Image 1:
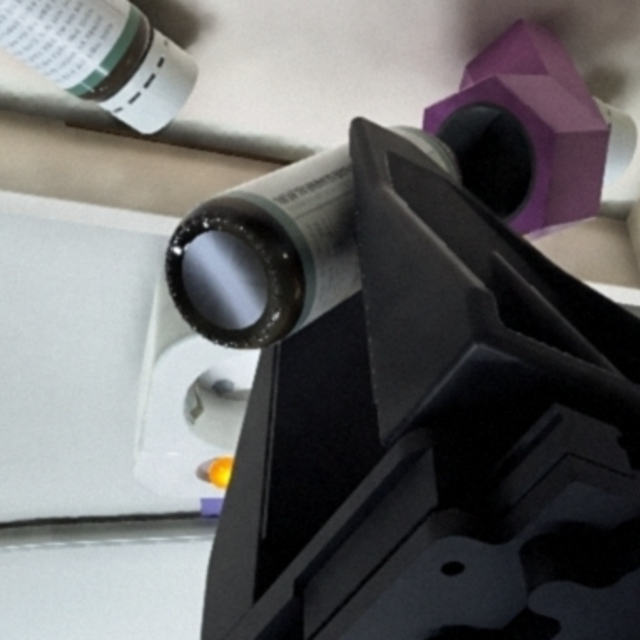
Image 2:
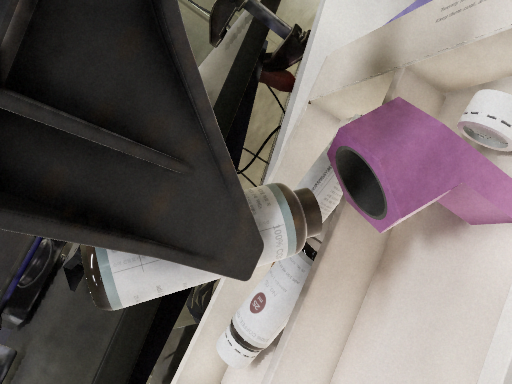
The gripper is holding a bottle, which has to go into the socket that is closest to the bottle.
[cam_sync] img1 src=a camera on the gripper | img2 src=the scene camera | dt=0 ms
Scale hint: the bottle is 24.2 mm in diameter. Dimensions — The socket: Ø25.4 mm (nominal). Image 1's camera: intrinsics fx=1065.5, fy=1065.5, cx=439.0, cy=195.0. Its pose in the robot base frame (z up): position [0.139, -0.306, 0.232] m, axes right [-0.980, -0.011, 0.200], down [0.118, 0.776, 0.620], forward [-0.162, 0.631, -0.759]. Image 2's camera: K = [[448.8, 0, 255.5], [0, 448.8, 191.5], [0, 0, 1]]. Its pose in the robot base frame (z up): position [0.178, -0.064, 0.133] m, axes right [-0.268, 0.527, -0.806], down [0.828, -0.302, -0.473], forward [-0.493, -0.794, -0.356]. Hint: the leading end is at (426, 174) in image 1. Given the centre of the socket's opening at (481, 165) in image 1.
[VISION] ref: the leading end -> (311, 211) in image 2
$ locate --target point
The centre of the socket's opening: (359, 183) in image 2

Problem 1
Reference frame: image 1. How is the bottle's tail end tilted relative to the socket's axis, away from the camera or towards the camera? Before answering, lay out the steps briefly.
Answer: Leading end at (426, 174)
50 mm back along its center line: (294, 243)
If it were straight, that would be at (247, 193)
The difference has a component of 35.5 px towards the camera
At about 4.34 px/mm, that's 35.5 / 4.34 = 8.2 mm
Its tail end leans asin(8.2 / 50) = 9° that way, so its leading end points away from the camera
Final answer: Towards
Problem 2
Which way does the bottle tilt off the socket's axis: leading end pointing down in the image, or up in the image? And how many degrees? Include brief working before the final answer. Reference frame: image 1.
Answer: Leading end at (426, 174)
50 mm back along its center line: (294, 243)
If it were straight, that would be at (247, 193)
The difference has a component of 54.6 px down in the image
At about 6.08 px/mm, that's 54.6 / 6.08 = 9.0 mm
Its tail end leans asin(9.0 / 50) = 10° that way, so its leading end points up in the image
Final answer: Up, 10°
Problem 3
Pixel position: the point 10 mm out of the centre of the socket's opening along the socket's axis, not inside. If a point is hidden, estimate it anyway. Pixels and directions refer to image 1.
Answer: (455, 168)
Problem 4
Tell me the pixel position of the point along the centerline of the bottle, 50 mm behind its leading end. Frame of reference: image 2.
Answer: (159, 253)
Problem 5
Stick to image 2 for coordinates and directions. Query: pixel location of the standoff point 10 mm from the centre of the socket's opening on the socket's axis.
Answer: (335, 197)
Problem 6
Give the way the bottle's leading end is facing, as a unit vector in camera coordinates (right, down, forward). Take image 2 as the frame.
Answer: [0.93, -0.24, 0.26]
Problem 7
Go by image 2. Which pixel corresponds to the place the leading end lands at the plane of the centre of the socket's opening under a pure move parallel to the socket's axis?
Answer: (360, 183)
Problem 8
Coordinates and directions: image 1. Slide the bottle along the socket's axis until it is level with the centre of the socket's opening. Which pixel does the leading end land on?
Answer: (480, 169)
